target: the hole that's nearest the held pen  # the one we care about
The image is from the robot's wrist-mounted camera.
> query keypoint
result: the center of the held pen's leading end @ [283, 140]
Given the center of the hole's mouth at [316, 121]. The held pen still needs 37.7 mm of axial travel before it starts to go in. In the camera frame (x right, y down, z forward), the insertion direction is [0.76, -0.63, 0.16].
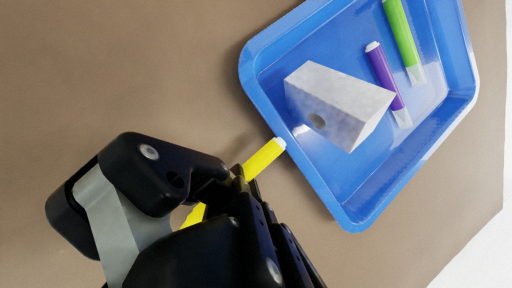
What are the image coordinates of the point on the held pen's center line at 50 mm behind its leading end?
[241, 177]
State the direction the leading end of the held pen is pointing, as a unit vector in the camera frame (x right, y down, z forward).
[0.75, -0.66, 0.05]
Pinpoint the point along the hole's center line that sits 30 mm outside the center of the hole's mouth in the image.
[294, 141]
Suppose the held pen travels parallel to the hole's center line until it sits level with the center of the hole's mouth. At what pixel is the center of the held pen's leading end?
[312, 115]
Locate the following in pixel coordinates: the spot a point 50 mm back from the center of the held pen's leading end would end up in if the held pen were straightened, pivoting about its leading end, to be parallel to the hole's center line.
[240, 177]
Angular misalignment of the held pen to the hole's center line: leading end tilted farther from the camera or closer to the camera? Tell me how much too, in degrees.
Closer, 6.5°
